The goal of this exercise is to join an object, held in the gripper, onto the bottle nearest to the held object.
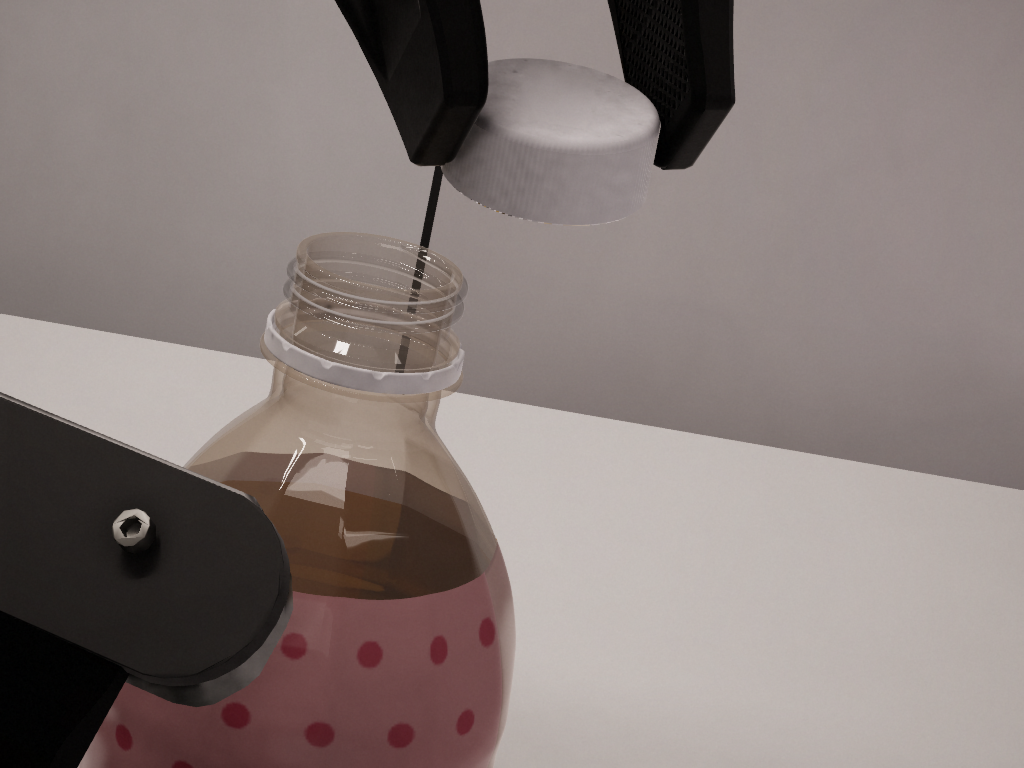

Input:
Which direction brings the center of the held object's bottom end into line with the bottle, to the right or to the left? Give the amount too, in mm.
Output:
left, 20.7 mm

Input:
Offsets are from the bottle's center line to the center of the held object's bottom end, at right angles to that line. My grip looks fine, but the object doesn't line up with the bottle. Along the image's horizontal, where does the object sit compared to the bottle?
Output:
To the right of it.

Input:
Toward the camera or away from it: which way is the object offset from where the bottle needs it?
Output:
Toward

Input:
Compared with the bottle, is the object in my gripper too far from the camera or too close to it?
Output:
It's too close to the camera.

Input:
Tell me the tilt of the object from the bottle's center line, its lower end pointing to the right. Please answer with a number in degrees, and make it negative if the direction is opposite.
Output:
2

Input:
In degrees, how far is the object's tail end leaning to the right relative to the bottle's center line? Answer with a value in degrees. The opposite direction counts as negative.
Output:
-2

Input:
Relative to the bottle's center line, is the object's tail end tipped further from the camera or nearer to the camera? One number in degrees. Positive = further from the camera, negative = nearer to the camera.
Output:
-8
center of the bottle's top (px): (381, 260)
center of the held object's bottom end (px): (543, 179)
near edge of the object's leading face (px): (537, 223)
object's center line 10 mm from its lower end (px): (554, 116)
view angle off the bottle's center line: 71 deg
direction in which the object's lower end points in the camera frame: [-0.16, 0.87, 0.47]
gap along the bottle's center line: 18.0 mm
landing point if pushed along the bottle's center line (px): (519, 295)
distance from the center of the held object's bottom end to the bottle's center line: 20.9 mm
